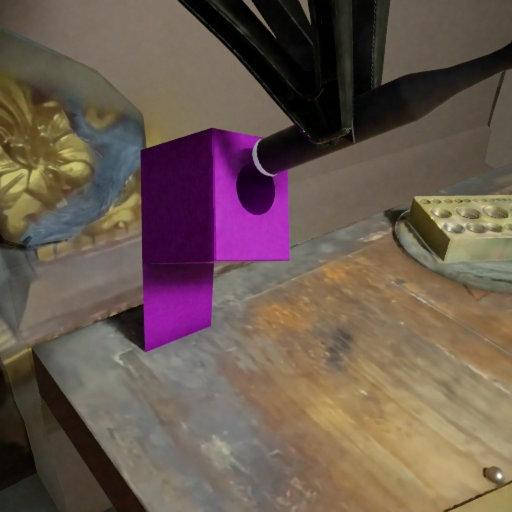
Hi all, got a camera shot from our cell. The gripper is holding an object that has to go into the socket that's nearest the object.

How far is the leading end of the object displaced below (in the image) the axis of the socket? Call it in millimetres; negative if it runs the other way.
-9

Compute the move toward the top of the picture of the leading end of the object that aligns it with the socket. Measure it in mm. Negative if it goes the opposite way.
-9

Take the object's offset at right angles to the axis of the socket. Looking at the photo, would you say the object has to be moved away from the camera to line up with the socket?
Yes

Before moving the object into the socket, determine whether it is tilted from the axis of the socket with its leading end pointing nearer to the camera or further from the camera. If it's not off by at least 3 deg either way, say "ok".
nearer

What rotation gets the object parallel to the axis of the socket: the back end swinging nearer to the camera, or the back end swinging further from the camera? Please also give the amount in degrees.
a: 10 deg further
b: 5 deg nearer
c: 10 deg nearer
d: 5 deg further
b

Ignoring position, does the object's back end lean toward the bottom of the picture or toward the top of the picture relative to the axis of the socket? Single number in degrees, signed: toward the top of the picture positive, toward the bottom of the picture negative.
8

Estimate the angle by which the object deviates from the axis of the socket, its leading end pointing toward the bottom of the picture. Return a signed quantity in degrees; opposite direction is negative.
8
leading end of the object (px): [262, 159]
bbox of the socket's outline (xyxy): [236, 162, 275, 215]
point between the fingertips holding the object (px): [346, 129]
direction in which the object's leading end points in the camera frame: [-0.70, 0.18, 0.69]
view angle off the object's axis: 50 deg
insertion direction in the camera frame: [-0.68, 0.03, 0.73]
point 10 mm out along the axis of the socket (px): [276, 185]
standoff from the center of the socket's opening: 8 mm
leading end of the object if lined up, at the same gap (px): [271, 186]
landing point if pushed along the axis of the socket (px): [247, 162]
